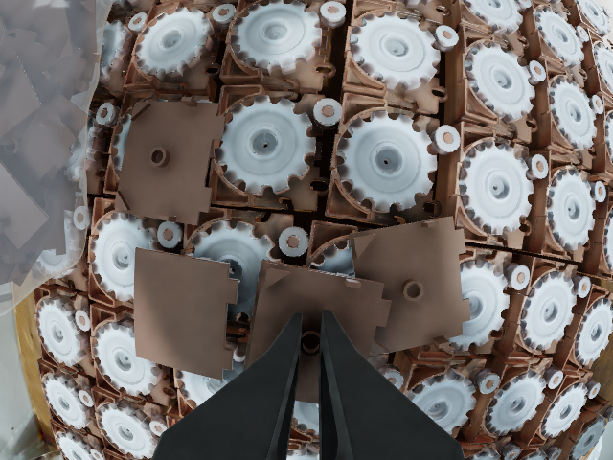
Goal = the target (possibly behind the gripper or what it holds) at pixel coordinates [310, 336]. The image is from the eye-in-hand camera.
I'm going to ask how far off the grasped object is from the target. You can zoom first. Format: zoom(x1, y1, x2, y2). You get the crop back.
zoom(240, 130, 530, 420)
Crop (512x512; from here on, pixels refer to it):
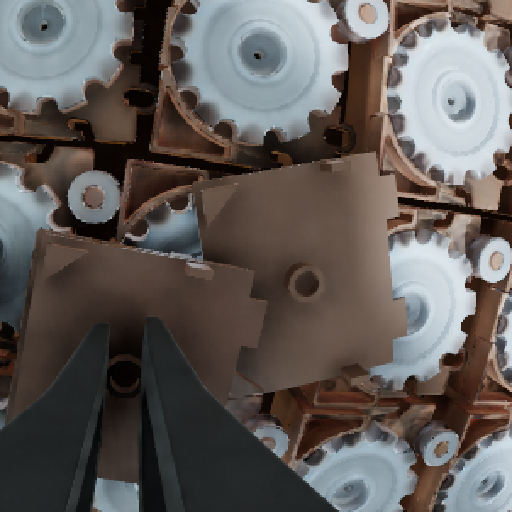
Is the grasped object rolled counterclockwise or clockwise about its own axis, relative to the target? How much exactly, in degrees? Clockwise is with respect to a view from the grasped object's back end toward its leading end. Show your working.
Across its leading end, its midline runs from (23, 351) to (244, 389)
Matched to the target, that would run from (24, 350) to (244, 390)
So it's rolled about 1° counterclockwise
Final answer: Counterclockwise, 1 deg
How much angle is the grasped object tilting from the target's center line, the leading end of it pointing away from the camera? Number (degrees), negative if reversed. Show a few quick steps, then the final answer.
Leading end at (135, 373)
10 mm back along its center line: (136, 388)
If it were straight, that would be at (135, 391)
The difference has a component of 2.9 px closer to the camera
At about 4.16 px/mm, that's 2.9 / 4.16 = 0.7 mm
Its back end leans asin(0.7 / 10) = 4° that way, so its leading end points farther from the camera
Final answer: 4
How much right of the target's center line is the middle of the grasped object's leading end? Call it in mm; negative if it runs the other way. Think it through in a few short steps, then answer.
Leading end at (135, 373), target at (123, 364)
Gap along the axis ≈ 5.5 mm
Pushed straight on, it lands at (135, 364)
Its miss has a component of 12.1 px right
Scale that way ≈ 4.16 px/mm
Offset = 12.1 / 4.16 = 2.9 mm
Final answer: 2.9
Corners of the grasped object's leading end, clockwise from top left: (44, 232), (271, 273), (217, 489), (8, 455)
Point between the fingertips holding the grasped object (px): (126, 340)
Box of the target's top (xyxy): [1, 226, 258, 476]
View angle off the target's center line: 22 deg
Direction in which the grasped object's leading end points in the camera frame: [0.02, 0.04, 1.00]
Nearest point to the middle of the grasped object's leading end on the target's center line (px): (123, 372)
